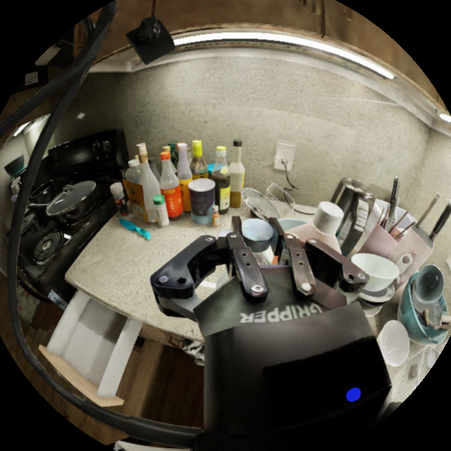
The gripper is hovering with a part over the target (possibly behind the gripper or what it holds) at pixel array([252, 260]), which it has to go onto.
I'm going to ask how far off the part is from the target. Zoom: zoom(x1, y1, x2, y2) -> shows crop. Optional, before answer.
zoom(200, 200, 300, 300)
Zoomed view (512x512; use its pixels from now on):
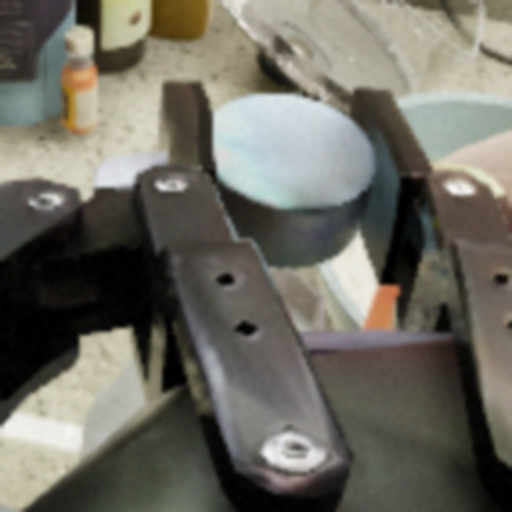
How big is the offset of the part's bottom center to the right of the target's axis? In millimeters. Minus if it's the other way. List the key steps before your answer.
Bottom at [276, 204], target at [266, 309]
Gap along the axis ≈ 28.4 mm
Pushed straight on, it lands at [256, 300]
Its miss has a component of 11.8 px to the left
Scale that way ≈ 4.81 px/mm
Offset = 11.8 / 4.81 = 2.5 mm
Answer: -2.5
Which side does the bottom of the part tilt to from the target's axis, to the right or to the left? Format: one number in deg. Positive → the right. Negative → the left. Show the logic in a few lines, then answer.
Bottom at [276, 204]
10 mm back along its center line: [284, 164]
If it were straight, that would be at [284, 165]
The difference has a component of 0.5 px to the right
At about 5.61 px/mm, that's 0.5 / 5.61 = 0.1 mm
Its tail end leans asin(0.1 / 10) = 1° that way, so its bottom points to the left
Answer: -1
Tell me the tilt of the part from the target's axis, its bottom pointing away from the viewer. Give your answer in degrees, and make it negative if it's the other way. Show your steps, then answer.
Bottom at [276, 204]
10 mm back along its center line: [284, 164]
If it were straight, that would be at [284, 165]
The difference has a component of 0.6 px away from the viewer
At about 3.74 px/mm, that's 0.6 / 3.74 = 0.2 mm
Its tail end leans asin(0.2 / 10) = 1° that way, so its bottom points toward the viewer
Answer: -1
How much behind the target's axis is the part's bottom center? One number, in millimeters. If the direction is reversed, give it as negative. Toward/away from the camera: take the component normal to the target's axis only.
1.8
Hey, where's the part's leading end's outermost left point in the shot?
[191, 186]
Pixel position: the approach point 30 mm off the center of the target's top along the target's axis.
[289, 208]
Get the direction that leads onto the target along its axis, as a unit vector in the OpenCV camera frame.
[-0.03, 0.76, 0.65]
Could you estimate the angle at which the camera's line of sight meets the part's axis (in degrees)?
47°
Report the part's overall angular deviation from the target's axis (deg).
1°
